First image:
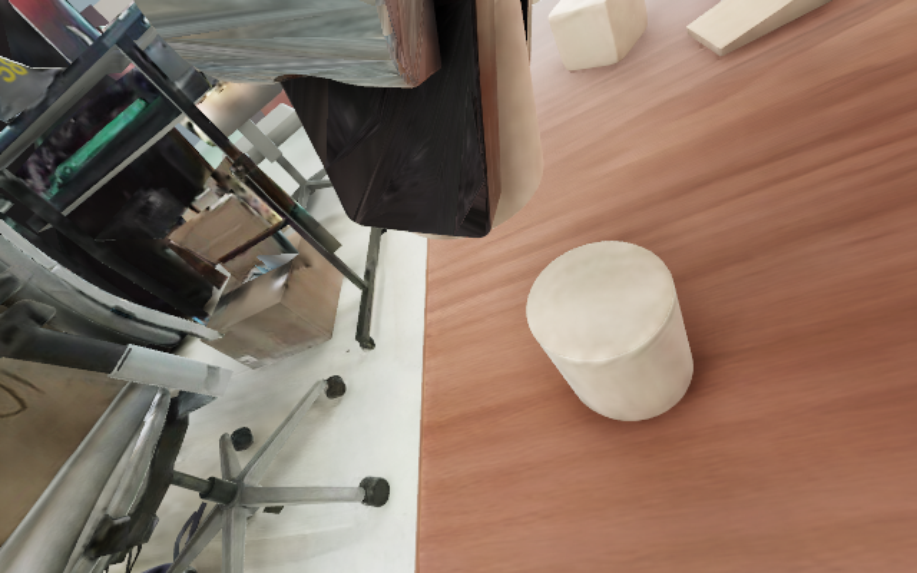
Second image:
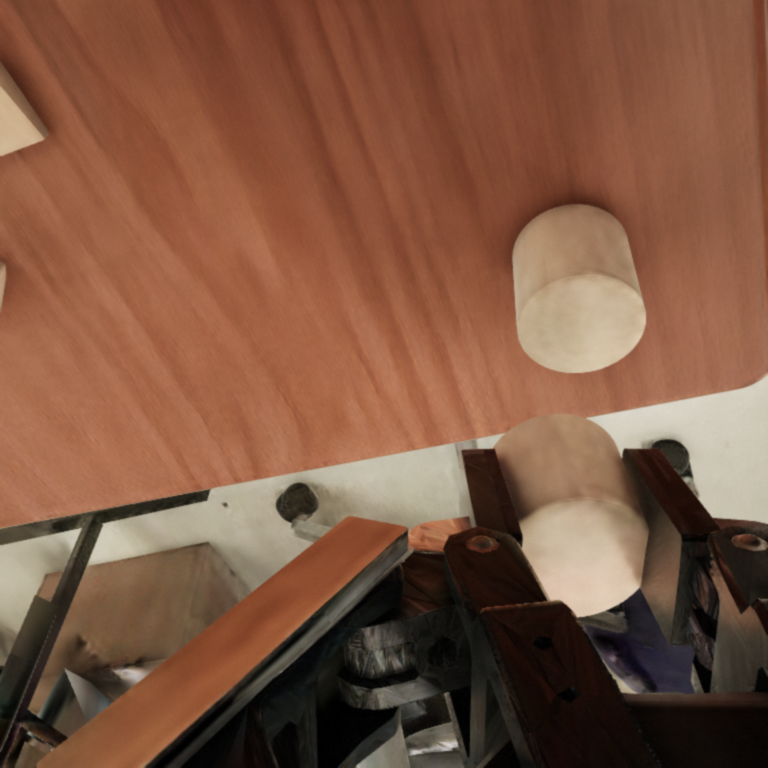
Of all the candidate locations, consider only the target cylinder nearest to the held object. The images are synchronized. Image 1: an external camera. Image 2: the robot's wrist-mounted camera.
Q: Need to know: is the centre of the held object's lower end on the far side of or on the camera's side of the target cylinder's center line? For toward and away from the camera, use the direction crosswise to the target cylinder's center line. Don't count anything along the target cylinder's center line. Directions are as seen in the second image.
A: Far side
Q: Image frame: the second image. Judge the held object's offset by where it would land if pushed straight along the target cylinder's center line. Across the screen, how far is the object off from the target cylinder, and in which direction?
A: 10.6 mm to the left
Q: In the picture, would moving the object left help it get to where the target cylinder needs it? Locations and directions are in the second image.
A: No
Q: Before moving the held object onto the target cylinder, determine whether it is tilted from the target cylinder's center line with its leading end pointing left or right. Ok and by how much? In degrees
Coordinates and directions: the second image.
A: 6° left
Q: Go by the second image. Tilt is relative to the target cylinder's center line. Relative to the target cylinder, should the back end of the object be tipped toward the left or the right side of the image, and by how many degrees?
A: Toward the left side, 6 degrees
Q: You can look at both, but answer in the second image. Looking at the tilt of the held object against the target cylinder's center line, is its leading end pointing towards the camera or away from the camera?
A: Away
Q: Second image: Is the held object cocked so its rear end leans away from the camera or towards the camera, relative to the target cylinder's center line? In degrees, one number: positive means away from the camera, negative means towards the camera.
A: -13
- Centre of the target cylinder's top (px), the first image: (593, 294)
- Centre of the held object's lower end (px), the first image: (463, 178)
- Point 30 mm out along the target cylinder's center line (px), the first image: (540, 181)
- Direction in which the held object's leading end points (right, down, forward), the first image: [0.28, 0.54, 0.79]
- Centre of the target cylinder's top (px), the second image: (580, 327)
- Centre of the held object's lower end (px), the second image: (551, 469)
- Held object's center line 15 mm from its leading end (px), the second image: (564, 513)
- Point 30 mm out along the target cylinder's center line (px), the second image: (597, 421)
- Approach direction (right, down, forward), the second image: [0.07, -0.68, 0.73]
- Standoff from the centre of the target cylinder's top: 29.3 mm
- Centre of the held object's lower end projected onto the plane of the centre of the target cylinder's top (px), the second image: (541, 378)
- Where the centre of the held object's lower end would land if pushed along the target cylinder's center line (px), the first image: (524, 275)
